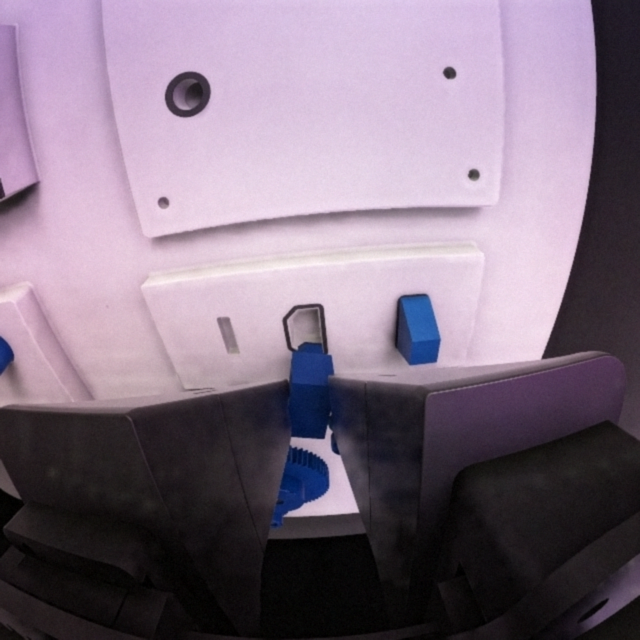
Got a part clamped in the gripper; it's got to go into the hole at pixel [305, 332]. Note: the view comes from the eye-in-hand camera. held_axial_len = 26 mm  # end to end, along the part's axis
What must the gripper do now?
Tilt the part's rear end 8° away from the camera, pivoting on its leading end. Move the part 0.8 mm left and 9.9 mm toward the camera. Then guide it straight in.
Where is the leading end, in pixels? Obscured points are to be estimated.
[307, 362]
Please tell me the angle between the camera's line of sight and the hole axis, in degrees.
37°
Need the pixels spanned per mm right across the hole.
2.9
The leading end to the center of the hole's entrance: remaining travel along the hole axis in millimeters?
4.3 mm
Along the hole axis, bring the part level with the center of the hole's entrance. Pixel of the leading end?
[307, 354]
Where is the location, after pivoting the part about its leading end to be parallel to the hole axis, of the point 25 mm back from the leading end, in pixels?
[307, 418]
